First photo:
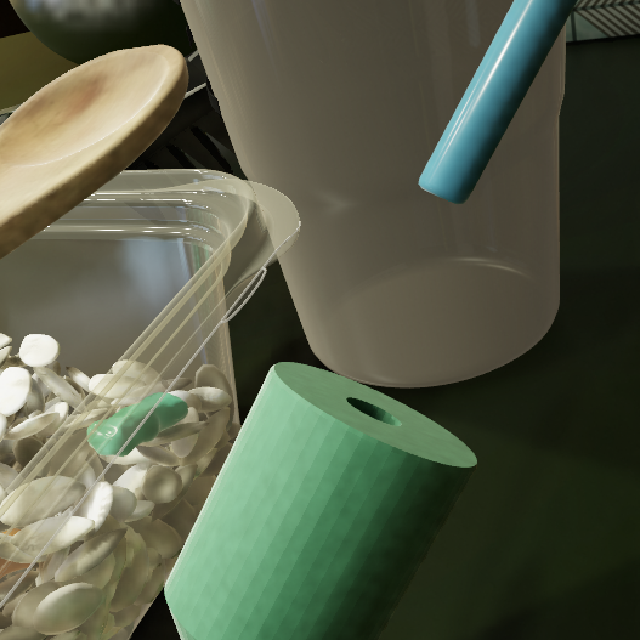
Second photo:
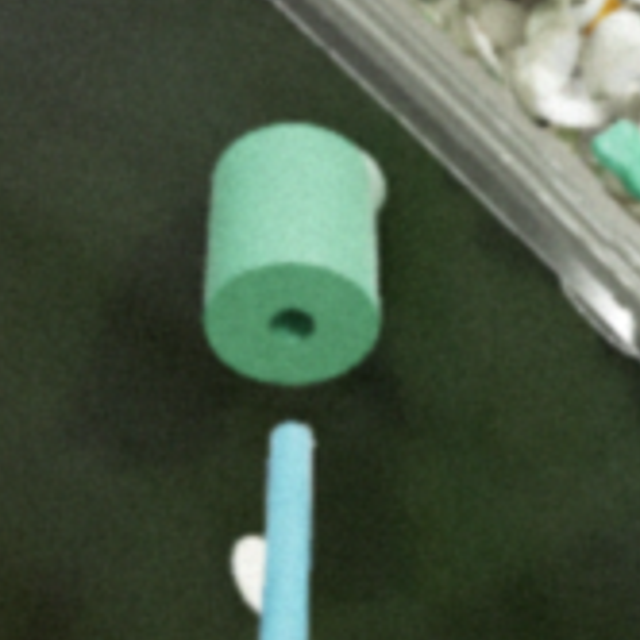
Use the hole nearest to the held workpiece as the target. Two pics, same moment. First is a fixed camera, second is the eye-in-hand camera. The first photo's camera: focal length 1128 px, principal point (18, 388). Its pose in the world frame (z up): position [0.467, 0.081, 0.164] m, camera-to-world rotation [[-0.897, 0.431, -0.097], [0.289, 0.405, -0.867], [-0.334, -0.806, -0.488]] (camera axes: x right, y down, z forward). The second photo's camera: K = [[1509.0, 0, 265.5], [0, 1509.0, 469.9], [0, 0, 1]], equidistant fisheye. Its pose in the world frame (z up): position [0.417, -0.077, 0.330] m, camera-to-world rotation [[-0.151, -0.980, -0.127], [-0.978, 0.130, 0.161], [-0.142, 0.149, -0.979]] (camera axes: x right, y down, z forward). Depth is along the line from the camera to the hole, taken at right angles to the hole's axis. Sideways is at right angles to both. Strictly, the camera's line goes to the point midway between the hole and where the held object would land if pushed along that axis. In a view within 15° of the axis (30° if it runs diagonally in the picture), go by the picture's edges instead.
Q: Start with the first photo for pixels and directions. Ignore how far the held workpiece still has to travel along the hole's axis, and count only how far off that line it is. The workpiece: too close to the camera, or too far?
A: Too close
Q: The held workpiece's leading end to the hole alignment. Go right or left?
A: Right
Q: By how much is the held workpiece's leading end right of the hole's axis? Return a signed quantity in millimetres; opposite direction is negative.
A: -5.5
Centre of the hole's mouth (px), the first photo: (373, 411)
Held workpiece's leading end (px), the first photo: (439, 197)
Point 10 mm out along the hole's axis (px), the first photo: (406, 349)
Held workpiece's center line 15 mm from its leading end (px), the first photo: (497, 89)
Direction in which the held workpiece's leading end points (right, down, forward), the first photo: [-0.38, 0.87, 0.33]
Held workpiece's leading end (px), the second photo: (291, 433)
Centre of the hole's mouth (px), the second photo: (291, 325)
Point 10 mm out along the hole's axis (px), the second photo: (291, 366)
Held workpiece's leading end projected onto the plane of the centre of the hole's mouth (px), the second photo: (293, 300)
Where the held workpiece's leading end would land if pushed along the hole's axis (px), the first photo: (335, 397)
